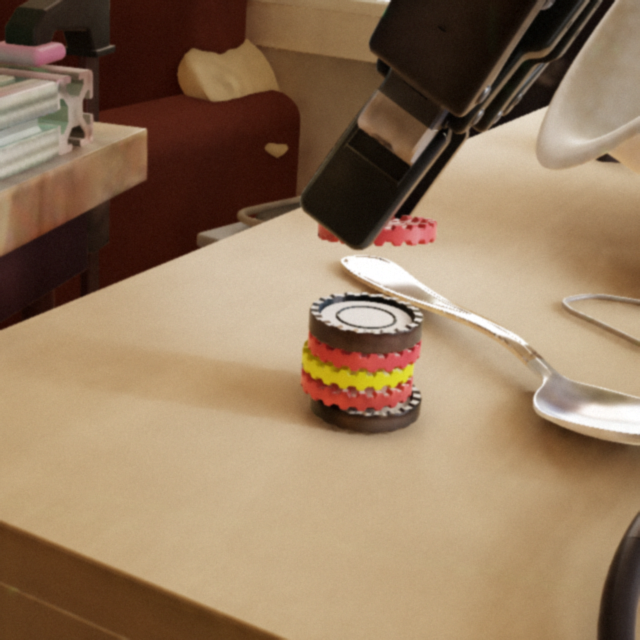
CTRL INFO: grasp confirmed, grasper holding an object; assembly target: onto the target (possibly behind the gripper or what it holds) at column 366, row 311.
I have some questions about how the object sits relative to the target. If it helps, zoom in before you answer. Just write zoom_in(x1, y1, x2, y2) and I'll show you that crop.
zoom_in(290, 190, 490, 390)
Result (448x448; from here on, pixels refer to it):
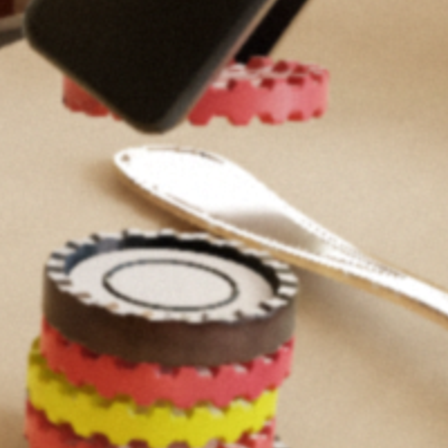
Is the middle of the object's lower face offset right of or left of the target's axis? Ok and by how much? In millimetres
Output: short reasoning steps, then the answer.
Lower end at [194, 109], target at [171, 272]
Gap along the axis ≈ 21.7 mm
Pushed straight on, it lands at [179, 277]
Its miss has a component of 8.5 px right
Scale that way ≈ 8.07 px/mm
Offset = 8.5 / 8.07 = 1.1 mm
So: 1.1 mm right
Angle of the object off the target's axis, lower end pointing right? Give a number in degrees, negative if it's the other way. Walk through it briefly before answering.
Lower end at [194, 109]
10 mm back along its center line: [197, 26]
If it were straight, that would be at [201, 29]
The difference has a component of 4.7 px left
At about 8.39 px/mm, that's 4.7 / 8.39 = 0.6 mm
Its upper end leans asin(0.6 / 10) = 3° that way, so its lower end points right
So: 3
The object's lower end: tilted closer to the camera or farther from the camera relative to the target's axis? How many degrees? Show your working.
If it were straight, the object would be seen about 73° from end-on
It's seen about 83° from end-on
Its upper end leans 83 - 73 = 10° farther from the camera, so its lower end points closer to the camera
So: 10 degrees closer
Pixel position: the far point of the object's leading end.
[197, 94]
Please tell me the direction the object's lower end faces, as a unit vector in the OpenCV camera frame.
[-0.02, 0.98, 0.19]
